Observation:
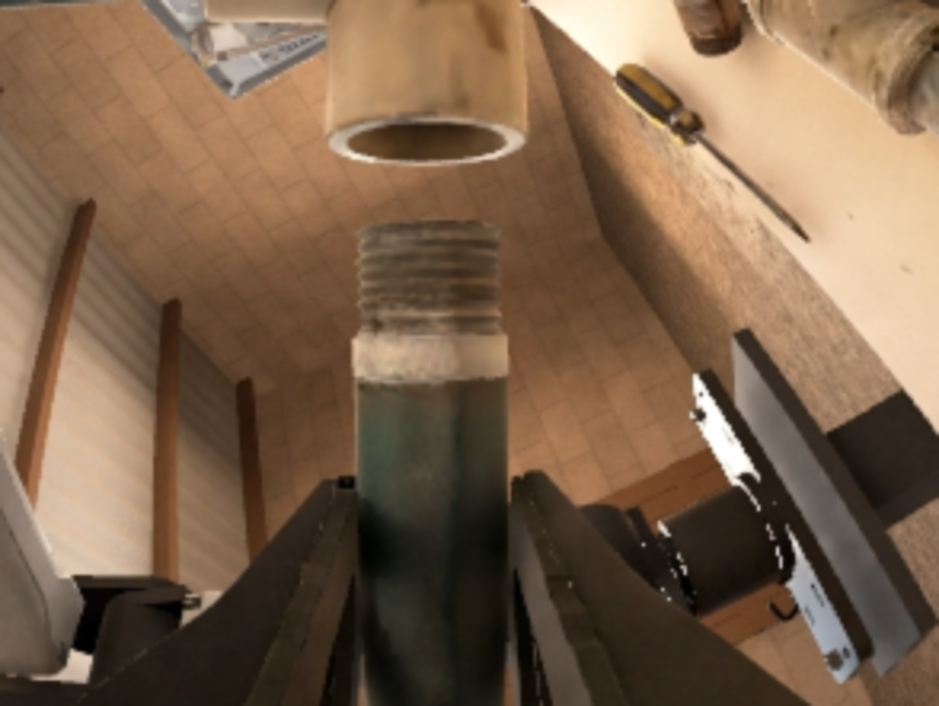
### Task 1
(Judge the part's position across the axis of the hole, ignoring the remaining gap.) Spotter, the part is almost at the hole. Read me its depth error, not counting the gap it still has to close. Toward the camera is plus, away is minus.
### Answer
-3.6 mm
